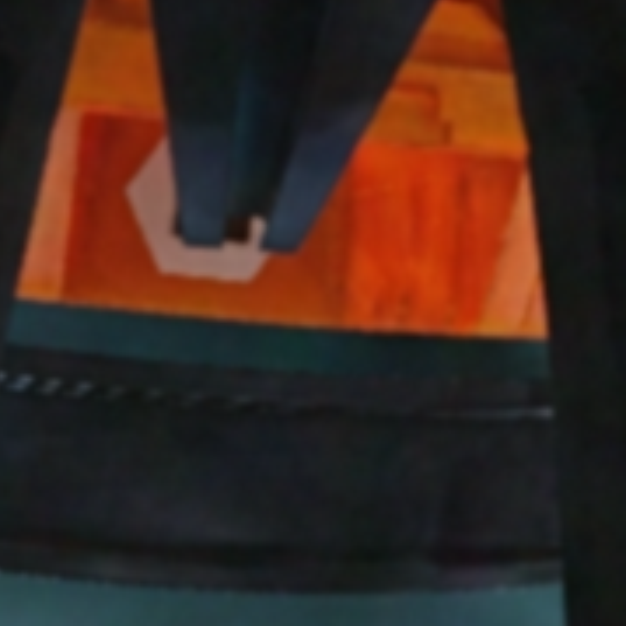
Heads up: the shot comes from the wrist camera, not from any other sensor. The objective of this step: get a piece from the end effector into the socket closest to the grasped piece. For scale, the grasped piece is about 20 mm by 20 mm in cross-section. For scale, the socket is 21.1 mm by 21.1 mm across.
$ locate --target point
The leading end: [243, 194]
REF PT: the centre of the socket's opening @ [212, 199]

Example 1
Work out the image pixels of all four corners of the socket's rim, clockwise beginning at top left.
[176, 154], [257, 163], [249, 244], [167, 235]
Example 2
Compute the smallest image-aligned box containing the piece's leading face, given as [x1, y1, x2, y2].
[181, 134, 304, 255]
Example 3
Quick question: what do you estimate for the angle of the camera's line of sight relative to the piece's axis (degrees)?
12 degrees
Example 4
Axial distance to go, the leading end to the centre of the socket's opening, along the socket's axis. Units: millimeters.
Can't tell exactly from nearly end-on: roughly 80 to 107 mm. A look from the side would help.
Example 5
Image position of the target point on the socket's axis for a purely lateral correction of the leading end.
[192, 177]
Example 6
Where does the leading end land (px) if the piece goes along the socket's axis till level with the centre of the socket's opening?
[247, 210]
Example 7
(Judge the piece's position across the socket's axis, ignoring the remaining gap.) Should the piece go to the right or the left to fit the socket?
It should go to the left.
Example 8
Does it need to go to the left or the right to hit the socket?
left
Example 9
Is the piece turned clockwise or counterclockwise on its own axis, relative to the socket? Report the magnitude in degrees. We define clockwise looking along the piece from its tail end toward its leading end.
counterclockwise, 2 degrees
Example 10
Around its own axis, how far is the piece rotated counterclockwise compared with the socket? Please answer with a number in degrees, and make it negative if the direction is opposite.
2
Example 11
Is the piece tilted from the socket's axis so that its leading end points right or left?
left
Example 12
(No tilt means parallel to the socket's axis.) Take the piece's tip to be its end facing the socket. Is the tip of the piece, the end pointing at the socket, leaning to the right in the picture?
No
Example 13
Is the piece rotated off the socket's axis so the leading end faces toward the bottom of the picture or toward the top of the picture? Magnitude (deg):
down, 9 degrees
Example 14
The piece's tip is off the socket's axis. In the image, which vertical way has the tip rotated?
Down
